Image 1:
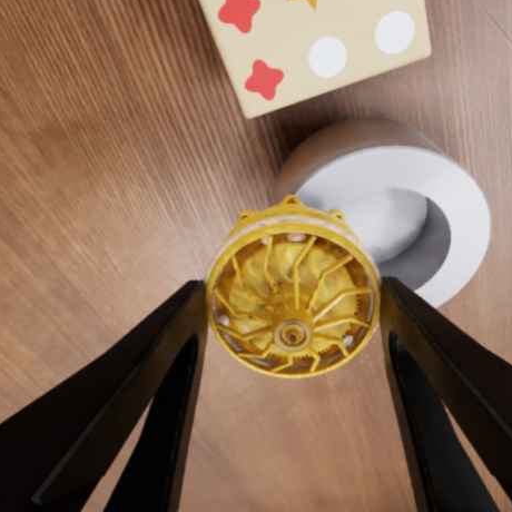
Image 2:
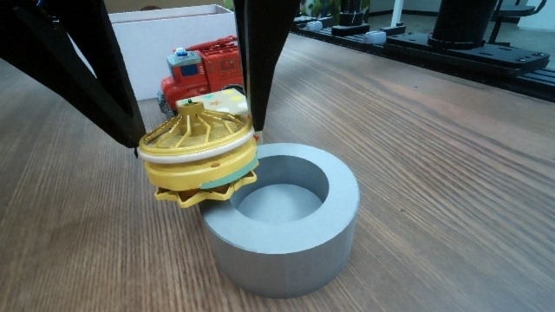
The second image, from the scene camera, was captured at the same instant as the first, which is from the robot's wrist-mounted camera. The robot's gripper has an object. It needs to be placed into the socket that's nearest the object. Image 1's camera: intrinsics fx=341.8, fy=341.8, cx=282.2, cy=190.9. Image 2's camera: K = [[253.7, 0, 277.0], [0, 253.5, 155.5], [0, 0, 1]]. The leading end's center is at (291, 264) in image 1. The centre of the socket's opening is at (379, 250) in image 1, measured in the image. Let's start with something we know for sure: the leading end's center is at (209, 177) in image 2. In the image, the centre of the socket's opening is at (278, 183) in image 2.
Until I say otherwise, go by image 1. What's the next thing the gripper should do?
Tilt the object's back end 11° away from the camera, pivoting on its leading end. Shift the object 31.8 mm right and 10.2 mm away from the camera. Then guide it straight in.

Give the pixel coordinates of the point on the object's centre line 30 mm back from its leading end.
(292, 320)

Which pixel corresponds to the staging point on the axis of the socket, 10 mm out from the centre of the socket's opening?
(387, 267)

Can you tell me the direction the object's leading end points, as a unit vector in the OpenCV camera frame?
[0.01, -0.28, 0.96]

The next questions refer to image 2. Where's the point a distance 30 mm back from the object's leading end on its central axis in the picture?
(194, 117)

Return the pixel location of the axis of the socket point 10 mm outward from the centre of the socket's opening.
(277, 168)

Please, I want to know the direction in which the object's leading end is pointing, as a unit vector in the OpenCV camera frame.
[0.11, 0.90, 0.41]

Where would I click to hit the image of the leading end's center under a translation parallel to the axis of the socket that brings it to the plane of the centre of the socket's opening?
(213, 192)

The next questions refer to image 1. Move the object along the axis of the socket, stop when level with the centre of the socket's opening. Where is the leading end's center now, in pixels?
(290, 246)
